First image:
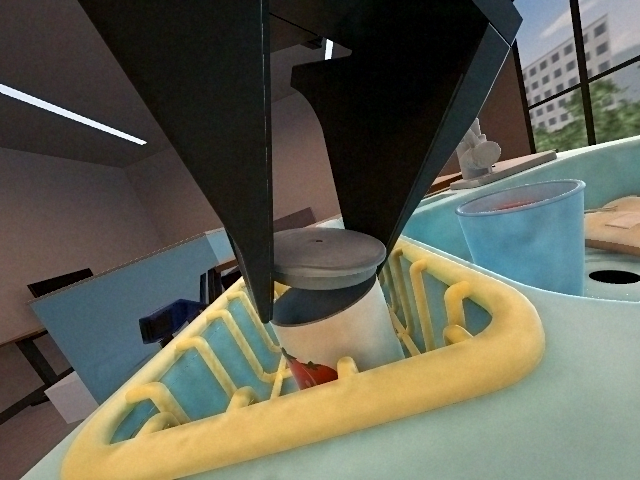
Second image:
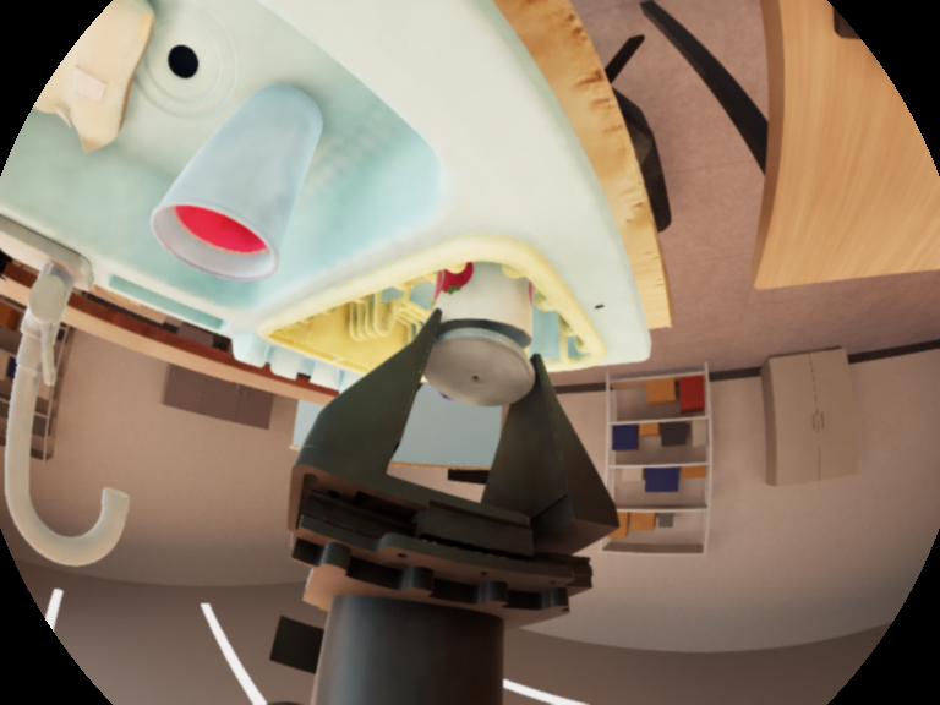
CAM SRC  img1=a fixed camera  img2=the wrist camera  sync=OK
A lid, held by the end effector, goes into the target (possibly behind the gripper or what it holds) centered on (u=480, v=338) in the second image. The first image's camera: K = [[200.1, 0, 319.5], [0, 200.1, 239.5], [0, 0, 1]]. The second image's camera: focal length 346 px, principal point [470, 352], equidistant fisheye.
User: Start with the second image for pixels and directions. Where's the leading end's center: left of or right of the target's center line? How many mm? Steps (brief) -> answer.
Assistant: Leading end at [479, 362], target at [480, 338]
Gap along the axis ≈ 12.4 mm
Pushed straight in, it lands at [481, 334]
Its miss has a component of 0.7 px right
Scale that way ≈ 2.35 px/mm
Offset = 0.7 / 2.35 = 0.3 mm
Answer: 0.3 mm right

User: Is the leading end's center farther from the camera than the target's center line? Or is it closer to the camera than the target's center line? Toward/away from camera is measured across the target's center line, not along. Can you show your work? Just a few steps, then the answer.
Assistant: The second image: leading end at [479, 362], target at [480, 338]
The first image: leading end at [319, 260], target at [321, 290]
Let g be the gap along the axis, d the offset away from the second image's camera, and s the offset to the right in the second image
s ≈ 0.3 mm
In the second image it looks 10.0 mm out along the axis: 0.94 g + 0.34 d = 10.0
In the first image it looks 3.3 mm across the axis (right is positive): -0.73 d - 0.68 s = 3.3
Solving: g = 12.4 mm, d = -4.8 mm
Answer: Closer

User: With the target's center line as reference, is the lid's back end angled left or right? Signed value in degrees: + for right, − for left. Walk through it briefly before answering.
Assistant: Leading end at [479, 362]
10 mm back along its center line: [475, 382]
If it were straight, that would be at [477, 386]
The difference has a component of 2.5 px left
At about 2.52 px/mm, that's 2.5 / 2.52 = 1.0 mm
Its back end leans asin(1.0 / 10) = 6° that way, so its leading end points right
Answer: -6

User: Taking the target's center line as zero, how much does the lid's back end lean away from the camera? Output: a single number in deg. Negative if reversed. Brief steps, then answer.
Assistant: If it were straight, the lid would be seen about 74° from end-on
It's seen about 53° from end-on
Its back end leans 74 - 53 = 21° closer to the camera, so its leading end points farther from the camera
Answer: -21
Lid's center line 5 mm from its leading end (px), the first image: [319, 247]
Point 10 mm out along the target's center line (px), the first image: [312, 267]
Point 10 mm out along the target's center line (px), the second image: [478, 360]
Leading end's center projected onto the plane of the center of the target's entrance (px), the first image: [330, 290]
